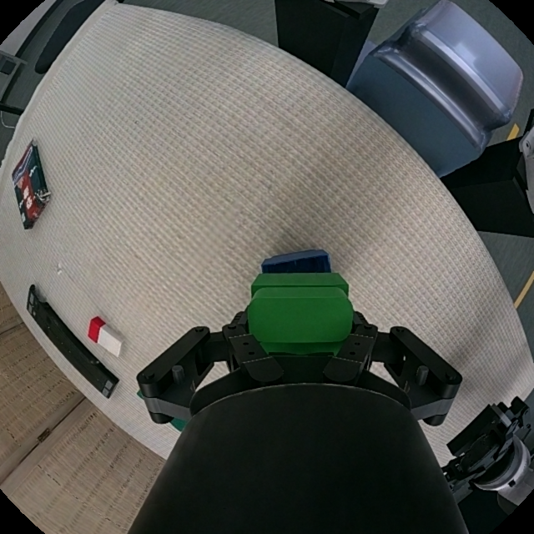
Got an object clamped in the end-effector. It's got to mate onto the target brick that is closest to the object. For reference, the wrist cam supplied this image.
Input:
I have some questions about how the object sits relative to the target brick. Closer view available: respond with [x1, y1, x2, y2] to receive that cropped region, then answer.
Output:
[240, 230, 380, 370]
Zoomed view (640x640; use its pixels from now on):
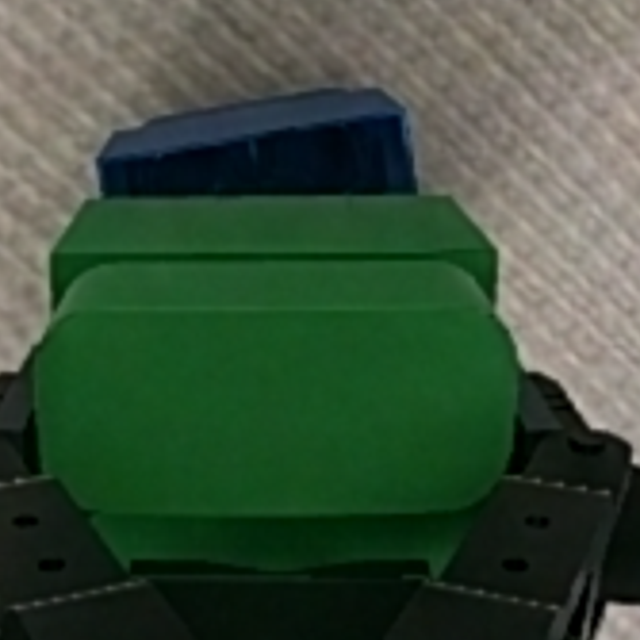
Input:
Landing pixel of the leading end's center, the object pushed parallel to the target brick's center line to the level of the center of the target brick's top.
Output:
x=261, y=313
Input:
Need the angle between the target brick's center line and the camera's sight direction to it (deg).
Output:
17
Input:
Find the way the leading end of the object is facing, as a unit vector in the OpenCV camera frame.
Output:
[0.11, -0.19, 0.98]
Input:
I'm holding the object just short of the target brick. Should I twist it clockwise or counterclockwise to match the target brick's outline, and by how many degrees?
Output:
Counterclockwise, 9 degrees.
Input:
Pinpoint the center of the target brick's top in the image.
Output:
x=274, y=283
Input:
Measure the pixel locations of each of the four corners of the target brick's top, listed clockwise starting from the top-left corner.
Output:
x=94, y=157, x=405, y=105, x=440, y=398, x=149, y=444
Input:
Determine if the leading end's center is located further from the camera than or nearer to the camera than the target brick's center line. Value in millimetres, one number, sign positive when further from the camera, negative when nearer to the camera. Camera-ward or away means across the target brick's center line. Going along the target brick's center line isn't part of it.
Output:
6.0
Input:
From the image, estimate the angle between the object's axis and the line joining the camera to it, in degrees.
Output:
21
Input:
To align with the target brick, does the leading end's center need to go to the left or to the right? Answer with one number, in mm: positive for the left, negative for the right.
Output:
-3.5
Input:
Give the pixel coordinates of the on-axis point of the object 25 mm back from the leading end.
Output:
x=270, y=427
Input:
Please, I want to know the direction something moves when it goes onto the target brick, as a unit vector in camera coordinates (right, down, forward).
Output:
[0.08, -0.19, 0.98]
